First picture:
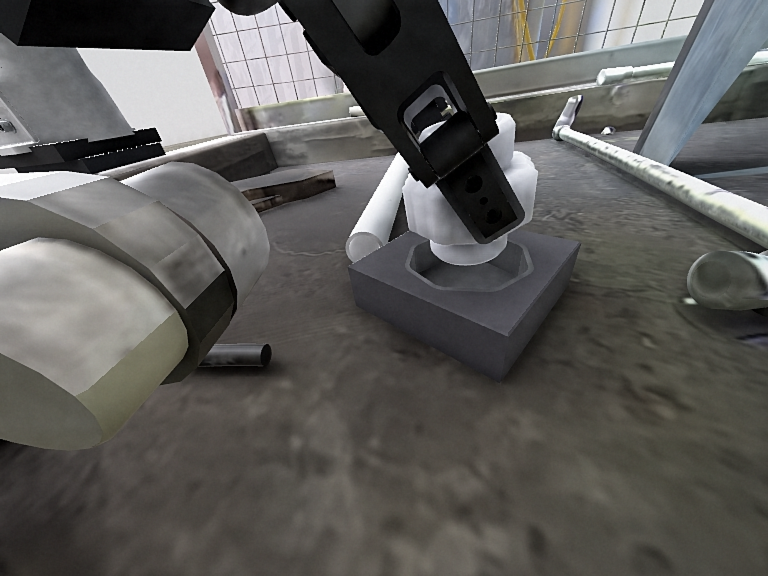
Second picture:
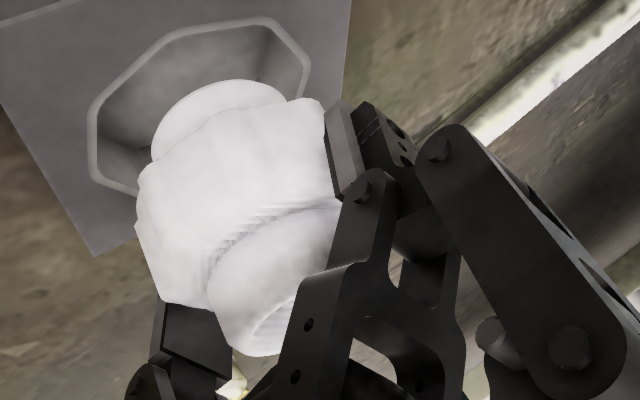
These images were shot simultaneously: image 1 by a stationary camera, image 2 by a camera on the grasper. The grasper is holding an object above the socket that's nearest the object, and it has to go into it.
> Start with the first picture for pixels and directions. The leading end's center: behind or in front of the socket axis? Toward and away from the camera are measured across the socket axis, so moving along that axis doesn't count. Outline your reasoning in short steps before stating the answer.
The first picture: leading end at [467, 246], socket at [465, 256]
The second picture: leading end at [219, 128], socket at [205, 118]
Let g be the gap along the axis, d the offset away from the first picture's camera, and s the offset to the right in the first picture
s ≈ 0.6 mm
In the first picture it looks 6.1 mm out along the axis: 0.87 g + 0.49 d = 6.1
In the second picture it looks 1.8 mm across the axis (right is positive): 0.97 d + 0.25 s = 1.8
Solving: g = 6.1 mm, d = 1.7 mm
Final answer: Behind
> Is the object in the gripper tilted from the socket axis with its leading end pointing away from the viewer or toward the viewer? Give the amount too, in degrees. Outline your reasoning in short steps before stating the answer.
If it were straight, the object would be seen about 63° from end-on
It's seen about 58° from end-on
Its tail end leans 63 - 58 = 5° toward the viewer, so its leading end points away from the viewer
Final answer: Away, 5°
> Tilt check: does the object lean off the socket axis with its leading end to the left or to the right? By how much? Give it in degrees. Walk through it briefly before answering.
Leading end at [467, 246]
10 mm back along its center line: [467, 231]
If it were straight, that would be at [468, 230]
The difference has a component of 1.2 px to the left
At about 1.81 px/mm, that's 1.2 / 1.81 = 0.7 mm
Its tail end leans asin(0.7 / 10) = 4° that way, so its leading end points to the right
Final answer: Right, 4°
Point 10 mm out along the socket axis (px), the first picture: [466, 241]
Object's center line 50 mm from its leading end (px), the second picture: [287, 266]
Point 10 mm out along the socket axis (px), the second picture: [220, 141]
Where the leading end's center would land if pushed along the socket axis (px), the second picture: [210, 115]
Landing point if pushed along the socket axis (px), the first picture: [466, 255]
